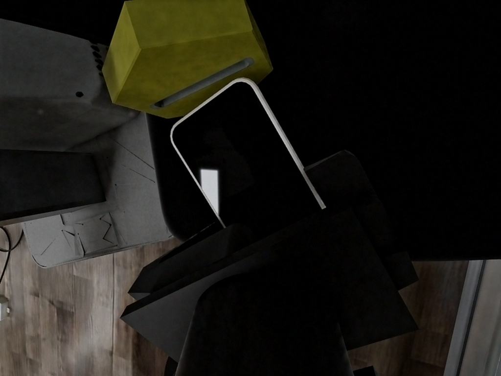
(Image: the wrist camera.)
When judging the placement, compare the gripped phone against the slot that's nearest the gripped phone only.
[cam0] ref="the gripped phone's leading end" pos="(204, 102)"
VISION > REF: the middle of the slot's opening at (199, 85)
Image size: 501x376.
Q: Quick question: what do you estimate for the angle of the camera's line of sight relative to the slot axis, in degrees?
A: 65.5°
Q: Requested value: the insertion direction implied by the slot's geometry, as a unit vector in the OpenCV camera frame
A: [-0.30, -0.95, -0.02]
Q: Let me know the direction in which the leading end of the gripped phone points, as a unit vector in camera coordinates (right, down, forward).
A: [-0.51, -0.86, -0.08]
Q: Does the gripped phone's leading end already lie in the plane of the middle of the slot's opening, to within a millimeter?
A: No
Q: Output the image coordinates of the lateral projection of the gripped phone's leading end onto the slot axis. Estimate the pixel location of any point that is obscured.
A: (204, 102)
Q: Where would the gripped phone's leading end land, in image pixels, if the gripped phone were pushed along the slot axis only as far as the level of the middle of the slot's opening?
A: (199, 86)
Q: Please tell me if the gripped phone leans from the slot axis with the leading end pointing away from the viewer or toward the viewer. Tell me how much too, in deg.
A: Toward, 3.0°
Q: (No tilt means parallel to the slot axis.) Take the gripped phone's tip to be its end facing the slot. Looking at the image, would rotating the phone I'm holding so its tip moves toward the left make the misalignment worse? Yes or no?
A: Yes
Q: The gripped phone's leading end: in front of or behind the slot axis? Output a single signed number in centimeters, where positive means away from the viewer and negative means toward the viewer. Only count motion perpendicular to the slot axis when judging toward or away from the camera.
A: 0.03
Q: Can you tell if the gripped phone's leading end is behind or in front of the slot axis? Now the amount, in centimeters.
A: Behind, 0.03 cm
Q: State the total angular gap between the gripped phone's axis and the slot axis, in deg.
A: 13.9°
